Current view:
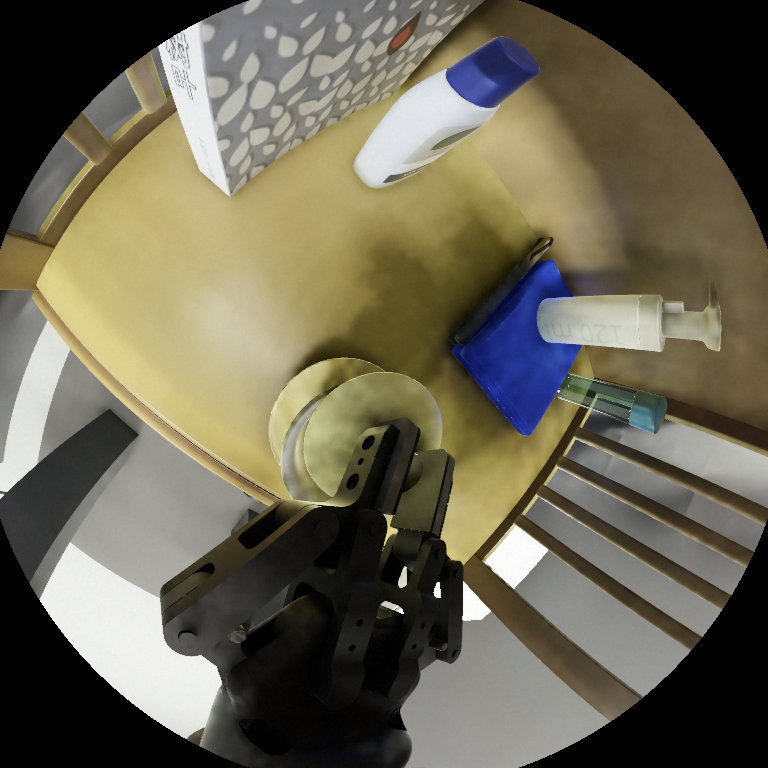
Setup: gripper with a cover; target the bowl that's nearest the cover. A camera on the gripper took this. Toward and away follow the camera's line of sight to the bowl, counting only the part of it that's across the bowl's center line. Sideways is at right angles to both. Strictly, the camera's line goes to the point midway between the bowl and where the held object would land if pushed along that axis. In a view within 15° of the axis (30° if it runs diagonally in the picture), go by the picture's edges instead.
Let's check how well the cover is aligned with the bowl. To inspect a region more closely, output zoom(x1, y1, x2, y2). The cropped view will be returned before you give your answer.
zoom(170, 200, 530, 560)
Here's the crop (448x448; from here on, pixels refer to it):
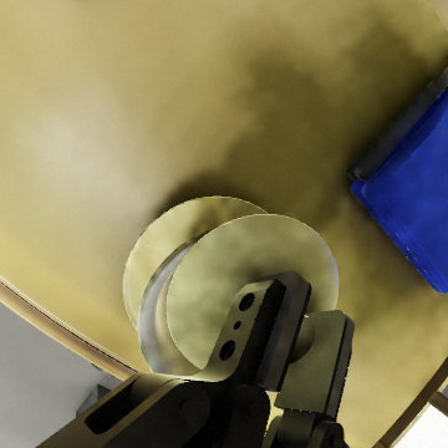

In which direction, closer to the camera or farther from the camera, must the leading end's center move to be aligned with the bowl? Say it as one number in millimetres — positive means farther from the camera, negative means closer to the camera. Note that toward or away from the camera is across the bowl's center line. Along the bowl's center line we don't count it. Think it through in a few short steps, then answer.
Leading end at [258, 304], bowl at [241, 323]
Gap along the axis ≈ 6.6 mm
Pushed straight in, it lands at [252, 297]
Its miss has a component of 13.1 px closer to the camera
Scale that way ≈ 1.97 px/mm
Offset = 13.1 / 1.97 = 6.6 mm
Answer: 6.6

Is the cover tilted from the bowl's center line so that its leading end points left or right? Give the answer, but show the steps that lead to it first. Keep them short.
Leading end at [258, 304]
10 mm back along its center line: [267, 315]
If it were straight, that would be at [268, 314]
The difference has a component of 1.0 px left
At about 2.61 px/mm, that's 1.0 / 2.61 = 0.4 mm
Its rear end leans asin(0.4 / 10) = 2° that way, so its leading end points right
Answer: right

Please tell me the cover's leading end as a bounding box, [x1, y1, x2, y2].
[166, 213, 337, 377]

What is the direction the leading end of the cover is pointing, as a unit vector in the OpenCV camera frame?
[-0.36, -0.25, 0.90]

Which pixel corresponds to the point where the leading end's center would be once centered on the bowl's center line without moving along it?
[247, 330]
